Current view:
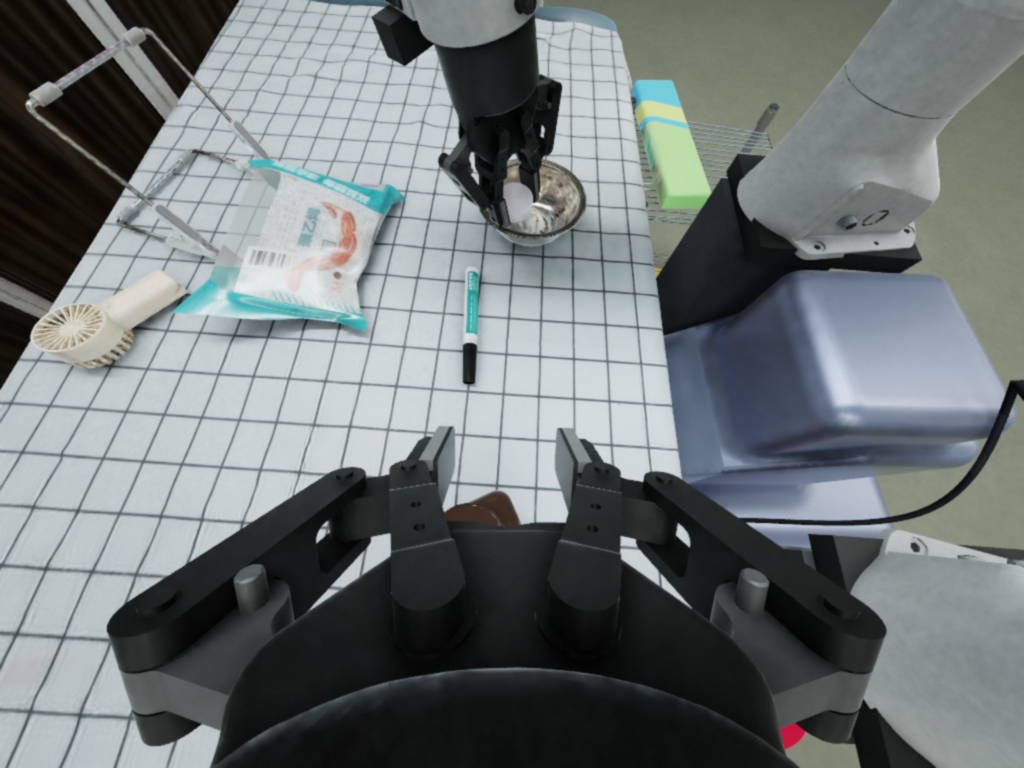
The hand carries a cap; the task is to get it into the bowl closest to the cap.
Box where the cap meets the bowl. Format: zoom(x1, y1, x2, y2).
zoom(420, 100, 650, 330)
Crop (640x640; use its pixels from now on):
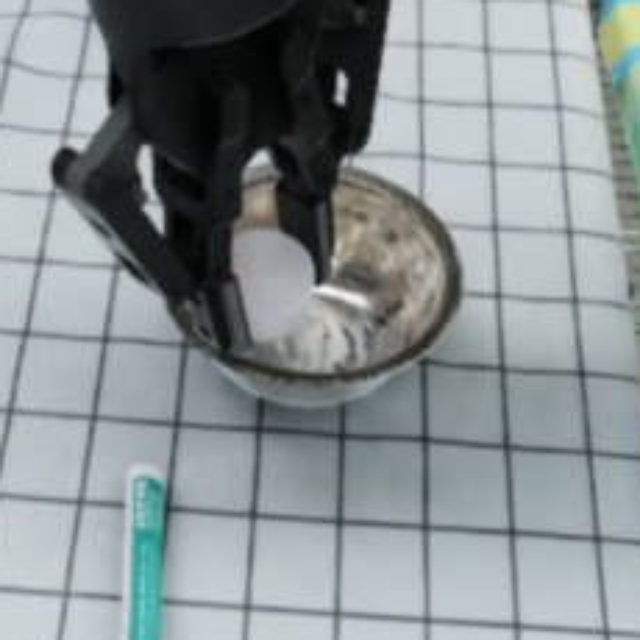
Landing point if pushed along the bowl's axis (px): (261, 317)
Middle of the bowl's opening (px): (311, 268)
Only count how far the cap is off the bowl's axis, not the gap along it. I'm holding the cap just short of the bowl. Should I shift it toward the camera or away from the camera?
I should shift it away from the camera.
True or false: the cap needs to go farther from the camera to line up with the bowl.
True
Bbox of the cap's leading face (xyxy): [214, 253, 311, 341]
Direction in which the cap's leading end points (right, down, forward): [-0.02, 0.16, 0.99]
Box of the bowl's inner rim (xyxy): [175, 172, 448, 374]
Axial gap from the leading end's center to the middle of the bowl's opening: 10 mm
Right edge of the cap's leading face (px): (311, 301)
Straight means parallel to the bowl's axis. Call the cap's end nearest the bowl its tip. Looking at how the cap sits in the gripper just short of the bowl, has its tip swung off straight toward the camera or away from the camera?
Its tip has swung 12° away from the camera.
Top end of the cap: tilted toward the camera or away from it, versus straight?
Toward
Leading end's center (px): (262, 297)
